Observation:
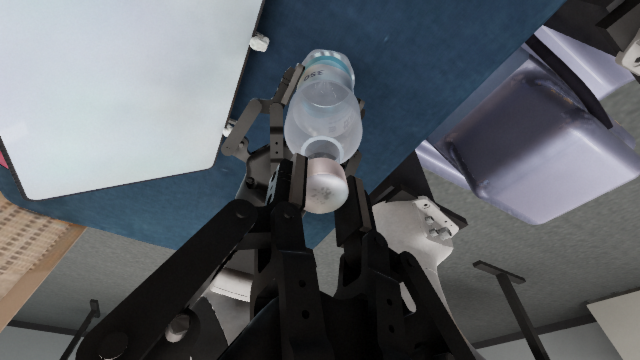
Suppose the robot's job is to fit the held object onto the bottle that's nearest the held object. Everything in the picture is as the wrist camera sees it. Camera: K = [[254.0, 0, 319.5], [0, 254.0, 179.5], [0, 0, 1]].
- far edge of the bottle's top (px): (321, 170)
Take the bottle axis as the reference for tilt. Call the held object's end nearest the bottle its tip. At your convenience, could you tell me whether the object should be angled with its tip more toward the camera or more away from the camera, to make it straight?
Toward
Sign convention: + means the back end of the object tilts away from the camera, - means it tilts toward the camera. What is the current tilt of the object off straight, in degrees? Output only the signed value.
-6
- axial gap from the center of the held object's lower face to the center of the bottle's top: 34.3 mm
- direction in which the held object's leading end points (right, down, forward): [-0.07, -0.63, 0.78]
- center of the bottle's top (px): (322, 154)
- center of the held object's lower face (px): (319, 178)
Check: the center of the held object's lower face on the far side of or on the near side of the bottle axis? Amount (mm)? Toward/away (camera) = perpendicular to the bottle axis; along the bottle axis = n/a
near side, 8.9 mm
